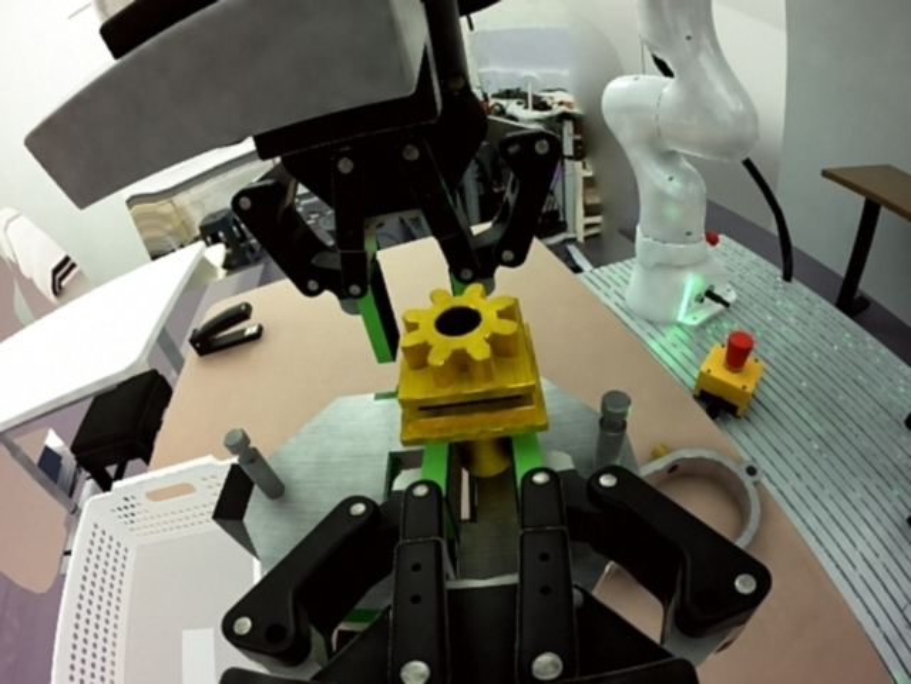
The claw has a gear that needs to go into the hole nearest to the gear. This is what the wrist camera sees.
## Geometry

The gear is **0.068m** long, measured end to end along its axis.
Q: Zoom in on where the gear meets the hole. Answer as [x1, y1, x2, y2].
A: [320, 220, 700, 600]
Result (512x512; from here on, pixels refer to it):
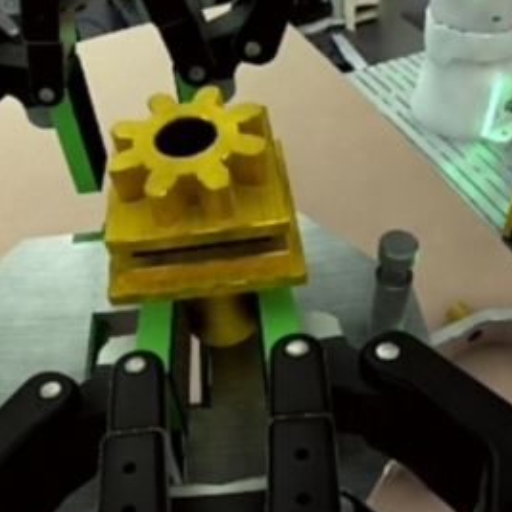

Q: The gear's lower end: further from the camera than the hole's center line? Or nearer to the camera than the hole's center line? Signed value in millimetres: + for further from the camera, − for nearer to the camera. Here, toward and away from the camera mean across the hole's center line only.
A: 3.5

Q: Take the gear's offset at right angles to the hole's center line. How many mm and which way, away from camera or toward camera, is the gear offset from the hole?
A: 3.5 mm away from the camera.

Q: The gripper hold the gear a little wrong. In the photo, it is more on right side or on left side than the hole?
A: Right side

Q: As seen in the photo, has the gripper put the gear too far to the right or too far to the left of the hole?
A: It has put it too far to the right.

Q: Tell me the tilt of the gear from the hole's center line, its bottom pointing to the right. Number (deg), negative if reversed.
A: 1

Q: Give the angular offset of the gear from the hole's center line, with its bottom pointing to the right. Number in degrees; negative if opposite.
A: 1
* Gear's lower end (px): (223, 313)
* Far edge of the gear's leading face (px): (213, 284)
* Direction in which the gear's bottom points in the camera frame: [0.16, 0.72, 0.68]
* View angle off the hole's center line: 35°
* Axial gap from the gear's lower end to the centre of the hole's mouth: 6.4 mm
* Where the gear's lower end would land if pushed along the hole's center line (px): (225, 326)
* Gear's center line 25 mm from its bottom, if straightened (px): (212, 255)
